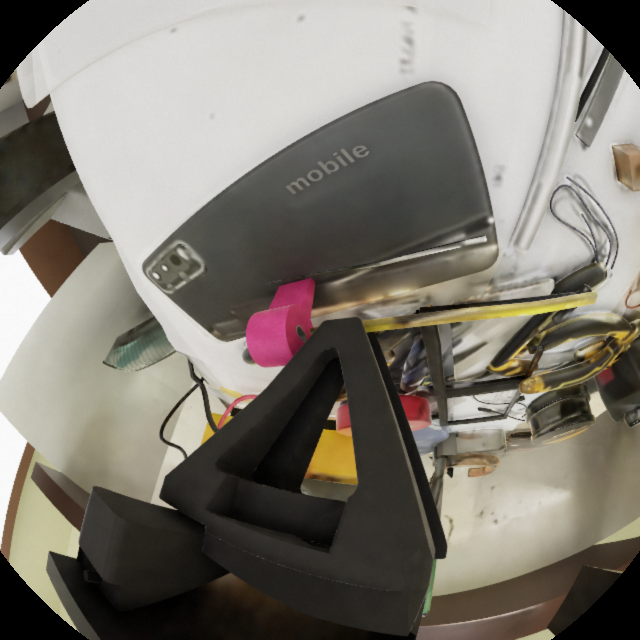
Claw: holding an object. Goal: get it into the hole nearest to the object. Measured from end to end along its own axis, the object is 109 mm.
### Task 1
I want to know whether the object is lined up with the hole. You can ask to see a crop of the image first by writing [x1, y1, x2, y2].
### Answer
[280, 280, 390, 390]
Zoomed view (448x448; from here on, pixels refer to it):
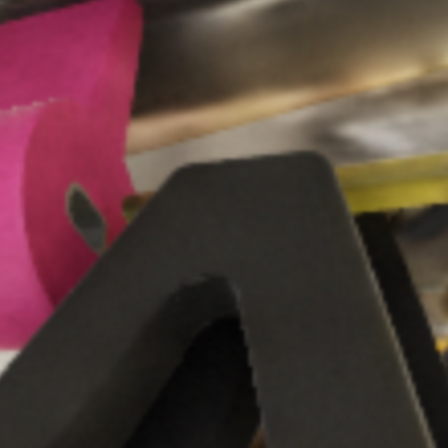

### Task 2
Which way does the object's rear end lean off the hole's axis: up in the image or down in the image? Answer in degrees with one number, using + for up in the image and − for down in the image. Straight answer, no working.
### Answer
-2

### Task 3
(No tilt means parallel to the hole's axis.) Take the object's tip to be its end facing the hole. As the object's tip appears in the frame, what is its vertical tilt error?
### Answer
Tip tilted up

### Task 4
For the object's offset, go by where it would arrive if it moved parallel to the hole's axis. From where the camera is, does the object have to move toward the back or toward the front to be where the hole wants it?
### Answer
front
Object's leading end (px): (130, 217)
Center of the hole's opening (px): (87, 219)
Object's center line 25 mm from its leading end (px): (389, 187)
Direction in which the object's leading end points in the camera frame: [-0.90, 0.12, 0.42]
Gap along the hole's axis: 1.5 mm
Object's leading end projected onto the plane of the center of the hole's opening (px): (116, 219)
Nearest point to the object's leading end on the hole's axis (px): (101, 216)
